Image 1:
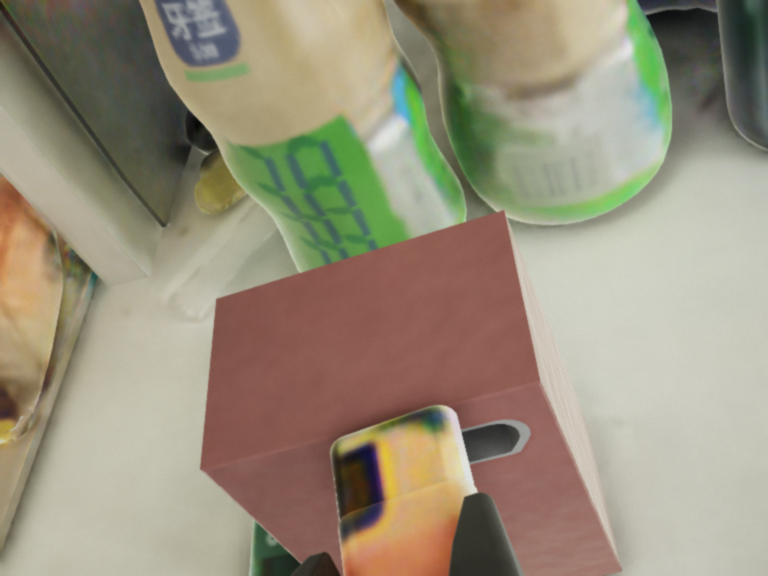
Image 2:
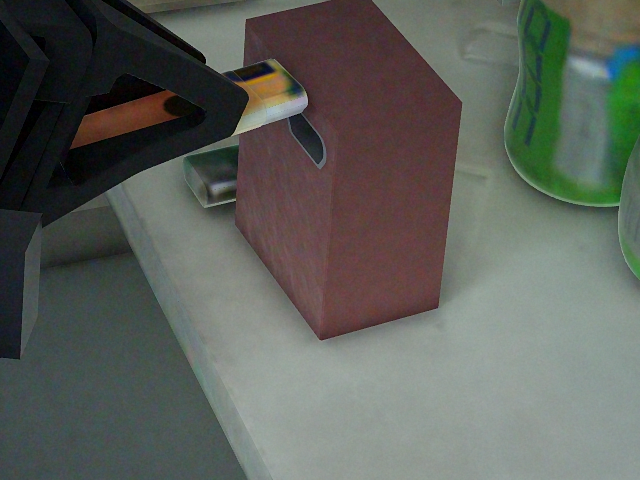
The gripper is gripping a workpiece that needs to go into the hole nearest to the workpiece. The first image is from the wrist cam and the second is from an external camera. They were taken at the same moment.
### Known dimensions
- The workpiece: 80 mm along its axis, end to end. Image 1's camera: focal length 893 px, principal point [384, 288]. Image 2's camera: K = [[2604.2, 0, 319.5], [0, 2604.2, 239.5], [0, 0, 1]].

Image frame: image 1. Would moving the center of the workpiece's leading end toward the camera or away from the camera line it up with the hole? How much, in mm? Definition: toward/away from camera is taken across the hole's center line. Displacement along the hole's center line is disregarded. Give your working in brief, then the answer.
Image 1: leading end at [394, 432], hole at [456, 449]
Image 2: leading end at [289, 84], hole at [305, 134]
Let g be the gap along the axis, d the offset away from image 1's camera, and s the offset to the right in image 1
s ≈ -10.5 mm
In image 1 it looks -3.9 mm out along the axis: 0.85 g + 0.52 d + 0.02 s = -3.9
In image 2 it looks -15.4 mm across the axis (down is positive): 0.57 d + 0.82 s = -15.4
Solving: g = 2.9 mm, d = -11.9 mm
Answer: 11.9 mm away
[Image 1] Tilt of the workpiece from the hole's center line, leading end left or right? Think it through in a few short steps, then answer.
Leading end at [394, 432]
20 mm back along its center line: [414, 542]
If it were straight, that would be at [402, 544]
The difference has a component of 12.4 px right
At about 6.58 px/mm, that's 12.4 / 6.58 = 1.9 mm
Its back end leans asin(1.9 / 20) = 5° that way, so its leading end points left
Answer: left
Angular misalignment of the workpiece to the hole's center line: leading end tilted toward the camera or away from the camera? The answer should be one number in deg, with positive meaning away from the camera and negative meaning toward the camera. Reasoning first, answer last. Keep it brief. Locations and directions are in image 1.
If it were straight, the workpiece would be seen about 57° from end-on
It's seen about 56° from end-on
Its back end leans 57 - 56 = 1° toward the camera, so its leading end points away from the camera
Answer: 1
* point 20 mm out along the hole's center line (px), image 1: [470, 555]
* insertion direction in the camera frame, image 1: [-0.05, -0.74, 0.67]
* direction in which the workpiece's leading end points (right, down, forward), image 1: [-0.15, -0.72, 0.68]
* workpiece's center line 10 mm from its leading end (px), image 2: [260, 94]
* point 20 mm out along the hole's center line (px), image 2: [244, 149]
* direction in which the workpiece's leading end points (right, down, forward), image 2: [0.85, -0.30, 0.44]
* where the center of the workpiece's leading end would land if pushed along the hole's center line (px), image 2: [298, 82]
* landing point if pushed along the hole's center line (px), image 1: [392, 418]
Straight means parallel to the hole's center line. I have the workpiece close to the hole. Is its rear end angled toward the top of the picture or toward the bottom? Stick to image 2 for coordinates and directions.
Bottom
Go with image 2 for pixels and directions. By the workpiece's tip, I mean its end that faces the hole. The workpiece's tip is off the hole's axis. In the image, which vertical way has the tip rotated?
Up
